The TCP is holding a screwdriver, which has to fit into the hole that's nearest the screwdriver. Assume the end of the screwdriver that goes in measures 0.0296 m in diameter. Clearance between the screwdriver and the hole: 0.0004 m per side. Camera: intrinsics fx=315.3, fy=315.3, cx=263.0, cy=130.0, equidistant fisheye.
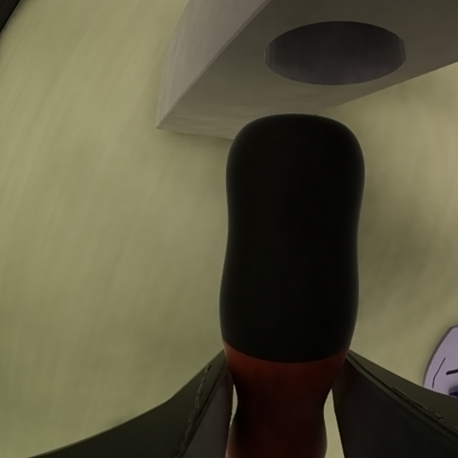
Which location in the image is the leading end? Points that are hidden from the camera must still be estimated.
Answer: x=297, y=119
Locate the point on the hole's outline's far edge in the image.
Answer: x=333, y=85
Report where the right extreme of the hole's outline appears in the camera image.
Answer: x=405, y=60
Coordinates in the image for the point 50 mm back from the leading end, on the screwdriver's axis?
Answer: x=286, y=339
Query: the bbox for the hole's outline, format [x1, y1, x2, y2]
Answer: [264, 20, 407, 85]
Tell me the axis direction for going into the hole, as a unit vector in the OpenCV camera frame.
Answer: [0.03, -0.98, 0.22]
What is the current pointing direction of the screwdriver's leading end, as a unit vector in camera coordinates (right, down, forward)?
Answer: [0.05, -0.98, 0.19]
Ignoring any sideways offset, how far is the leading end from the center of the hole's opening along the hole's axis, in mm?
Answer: 11.4 mm
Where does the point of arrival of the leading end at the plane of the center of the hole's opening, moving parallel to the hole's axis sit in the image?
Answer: x=297, y=72
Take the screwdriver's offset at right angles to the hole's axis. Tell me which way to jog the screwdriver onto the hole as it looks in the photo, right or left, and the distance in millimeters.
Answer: Right, 8.7 millimeters
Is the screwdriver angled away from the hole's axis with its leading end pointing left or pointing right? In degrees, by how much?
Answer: right, 1°
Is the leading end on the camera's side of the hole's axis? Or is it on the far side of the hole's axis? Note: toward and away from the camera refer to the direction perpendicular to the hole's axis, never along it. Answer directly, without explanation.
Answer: far side
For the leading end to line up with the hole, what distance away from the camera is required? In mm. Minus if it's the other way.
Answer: -6.5
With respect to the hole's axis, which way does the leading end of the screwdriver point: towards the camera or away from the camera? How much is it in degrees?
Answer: towards, 1°
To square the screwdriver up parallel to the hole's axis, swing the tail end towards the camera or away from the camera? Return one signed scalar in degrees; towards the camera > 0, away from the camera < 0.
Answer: +1
